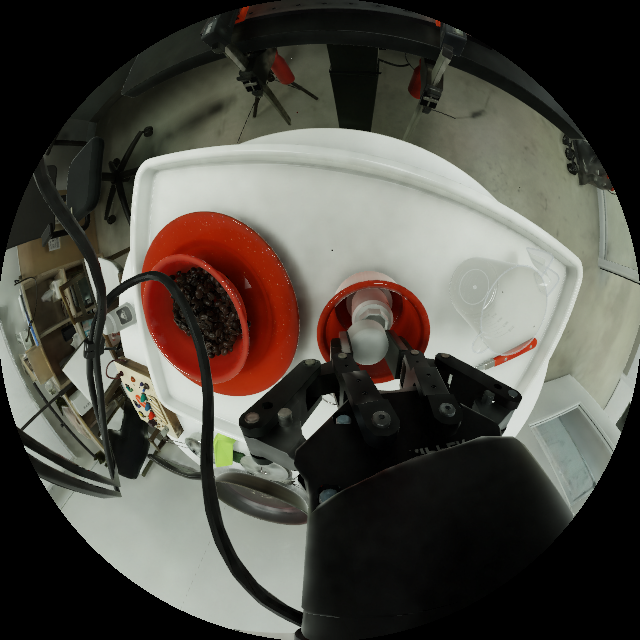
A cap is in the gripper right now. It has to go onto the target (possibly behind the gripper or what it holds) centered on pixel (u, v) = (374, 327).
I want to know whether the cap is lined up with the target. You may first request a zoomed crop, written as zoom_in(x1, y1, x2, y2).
zoom_in(320, 290, 420, 390)
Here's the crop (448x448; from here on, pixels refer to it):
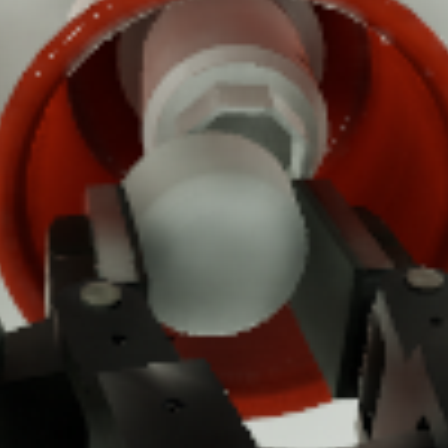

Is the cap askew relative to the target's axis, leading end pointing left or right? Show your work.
Leading end at x=204, y=219
10 mm back along its center line: x=214, y=246
If it were straight, that would be at x=206, y=247
The difference has a component of 8.4 px right
At about 6.13 px/mm, that's 8.4 / 6.13 = 1.4 mm
Its back end leans asin(1.4 / 10) = 8° that way, so its leading end points left
So: Left

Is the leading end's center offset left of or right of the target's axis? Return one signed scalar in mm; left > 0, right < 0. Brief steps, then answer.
Leading end at x=204, y=219, target at x=243, y=169
Gap along the axis ≈ 14.1 mm
Pushed straight on, it lands at x=201, y=184
Its miss has a component of 43.9 px left
Scale that way ≈ 5.42 px/mm
Offset = 43.9 / 5.42 = 8.1 mm
So: 8.1
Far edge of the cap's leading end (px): x=214, y=297
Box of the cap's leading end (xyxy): [111, 131, 293, 299]
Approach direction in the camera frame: [0.15, -0.38, 0.91]
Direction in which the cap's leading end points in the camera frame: [0.01, -0.37, 0.93]
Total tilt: 8°
